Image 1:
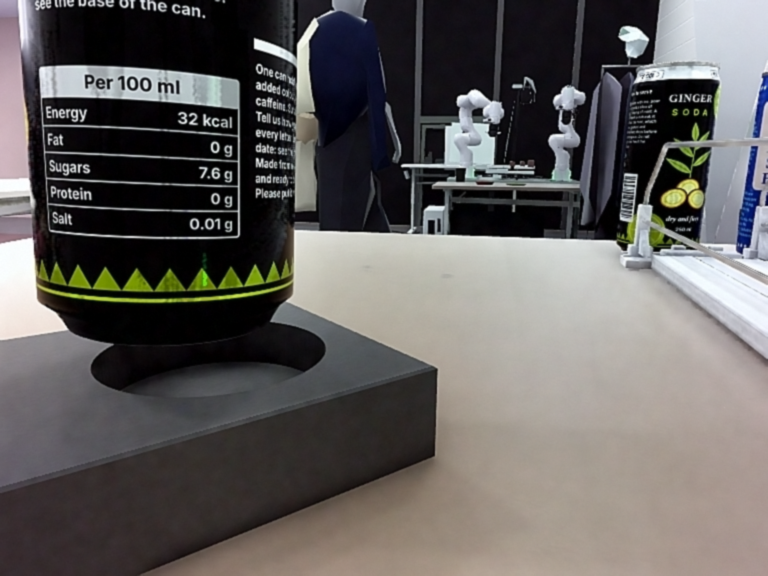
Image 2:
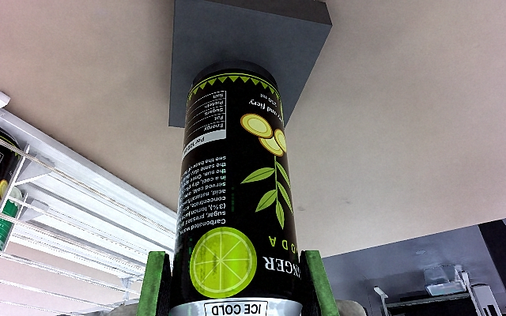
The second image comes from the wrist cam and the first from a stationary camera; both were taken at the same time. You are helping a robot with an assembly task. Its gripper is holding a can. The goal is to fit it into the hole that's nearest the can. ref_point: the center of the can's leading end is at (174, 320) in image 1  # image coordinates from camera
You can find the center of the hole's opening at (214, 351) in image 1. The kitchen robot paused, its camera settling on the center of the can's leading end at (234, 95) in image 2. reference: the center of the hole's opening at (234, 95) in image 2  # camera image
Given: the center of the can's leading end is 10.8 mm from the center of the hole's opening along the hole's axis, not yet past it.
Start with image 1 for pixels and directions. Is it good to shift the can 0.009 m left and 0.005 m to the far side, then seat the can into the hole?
Not yet. That move goes the wrong way. Swing the can's rear end 3° left, pivoting on its leading end. Move the can 0.009 m right and 0.005 m to the far side. Then guide it straight in.
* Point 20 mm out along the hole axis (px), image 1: (209, 277)
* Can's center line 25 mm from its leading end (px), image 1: (172, 218)
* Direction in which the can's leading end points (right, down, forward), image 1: [-0.04, 0.98, 0.18]
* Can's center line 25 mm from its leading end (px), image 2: (234, 126)
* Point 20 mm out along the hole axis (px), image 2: (235, 117)
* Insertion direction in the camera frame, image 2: [-0.04, -0.81, 0.59]
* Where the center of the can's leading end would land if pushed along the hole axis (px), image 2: (234, 83)
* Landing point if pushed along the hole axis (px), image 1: (178, 362)
